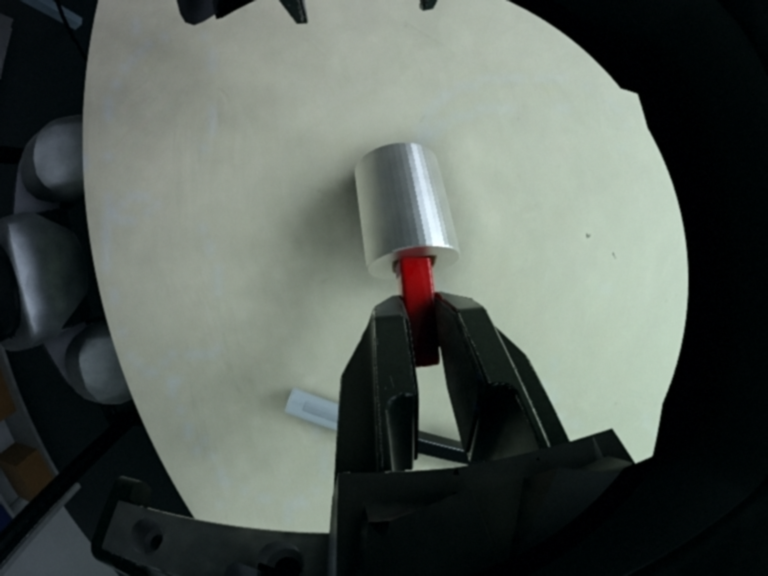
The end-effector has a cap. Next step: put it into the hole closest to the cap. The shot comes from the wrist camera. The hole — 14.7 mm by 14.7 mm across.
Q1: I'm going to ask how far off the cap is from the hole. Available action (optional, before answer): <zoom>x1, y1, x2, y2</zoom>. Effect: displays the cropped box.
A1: <zoom>330, 230, 490, 390</zoom>
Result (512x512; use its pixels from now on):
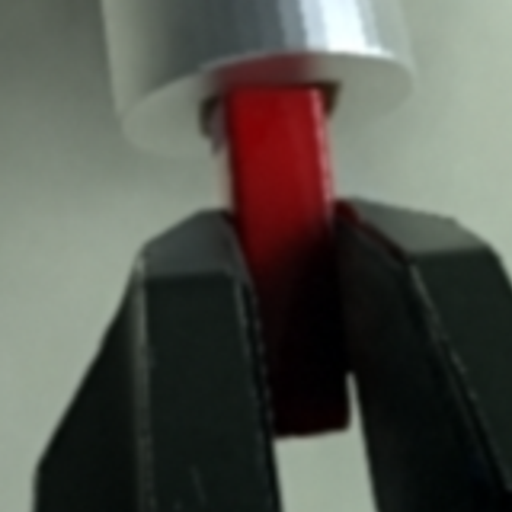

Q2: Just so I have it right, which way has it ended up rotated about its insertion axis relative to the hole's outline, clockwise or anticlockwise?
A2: Clockwise

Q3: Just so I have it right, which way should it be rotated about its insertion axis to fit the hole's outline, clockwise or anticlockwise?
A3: Anticlockwise
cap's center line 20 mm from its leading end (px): (282, 290)
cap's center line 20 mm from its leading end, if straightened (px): (294, 289)
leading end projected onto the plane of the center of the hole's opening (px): (262, 96)

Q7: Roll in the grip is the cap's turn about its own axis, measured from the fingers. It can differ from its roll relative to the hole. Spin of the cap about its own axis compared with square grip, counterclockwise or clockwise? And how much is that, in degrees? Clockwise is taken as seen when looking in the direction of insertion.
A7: 8° clockwise

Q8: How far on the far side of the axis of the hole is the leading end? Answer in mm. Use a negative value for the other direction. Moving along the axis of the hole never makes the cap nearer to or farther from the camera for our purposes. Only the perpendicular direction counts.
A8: -5

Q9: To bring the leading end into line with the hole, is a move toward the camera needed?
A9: no
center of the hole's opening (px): (268, 110)
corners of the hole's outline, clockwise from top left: (202, 97), (340, 78), (327, 122), (204, 140)

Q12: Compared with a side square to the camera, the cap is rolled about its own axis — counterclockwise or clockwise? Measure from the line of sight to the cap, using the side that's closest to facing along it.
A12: clockwise
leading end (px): (263, 105)

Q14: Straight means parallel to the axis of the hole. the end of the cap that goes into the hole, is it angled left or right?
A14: right

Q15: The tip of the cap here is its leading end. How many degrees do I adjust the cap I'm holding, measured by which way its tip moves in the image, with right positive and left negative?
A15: -4°
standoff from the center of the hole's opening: 1 mm
